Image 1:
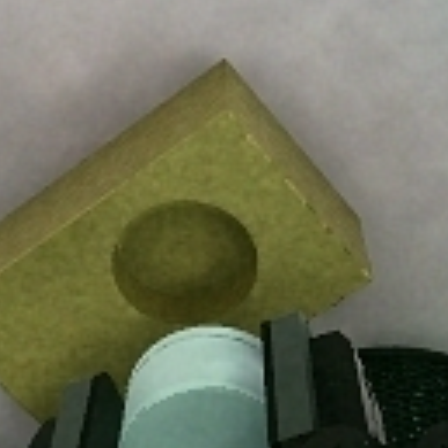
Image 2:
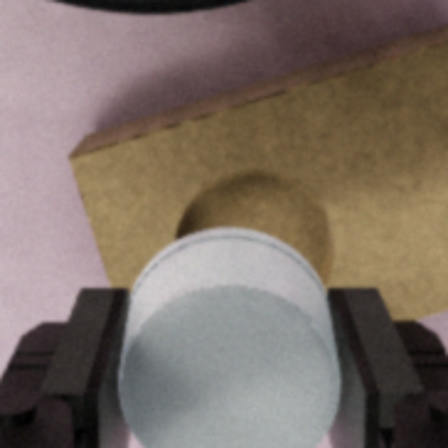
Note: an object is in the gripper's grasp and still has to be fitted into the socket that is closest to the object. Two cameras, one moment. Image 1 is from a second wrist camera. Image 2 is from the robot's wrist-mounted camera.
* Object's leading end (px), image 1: (212, 402)
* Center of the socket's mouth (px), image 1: (184, 264)
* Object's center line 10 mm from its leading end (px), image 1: (210, 432)
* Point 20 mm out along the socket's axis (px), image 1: (183, 317)
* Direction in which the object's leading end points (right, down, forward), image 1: [0.07, -0.33, 0.94]
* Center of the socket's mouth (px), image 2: (254, 249)
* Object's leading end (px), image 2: (228, 322)
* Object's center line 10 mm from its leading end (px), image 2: (229, 355)
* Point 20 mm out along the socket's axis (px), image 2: (258, 279)
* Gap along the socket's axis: 47.3 mm
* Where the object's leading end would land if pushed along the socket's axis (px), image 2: (227, 241)
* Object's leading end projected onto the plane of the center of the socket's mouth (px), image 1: (210, 262)

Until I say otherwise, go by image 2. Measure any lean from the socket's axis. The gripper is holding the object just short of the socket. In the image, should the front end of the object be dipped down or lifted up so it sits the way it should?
down

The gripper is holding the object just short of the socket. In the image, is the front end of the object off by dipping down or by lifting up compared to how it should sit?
up

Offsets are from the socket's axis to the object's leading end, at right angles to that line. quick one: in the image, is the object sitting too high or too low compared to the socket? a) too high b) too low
a

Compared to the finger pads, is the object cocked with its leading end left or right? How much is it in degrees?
0 degrees
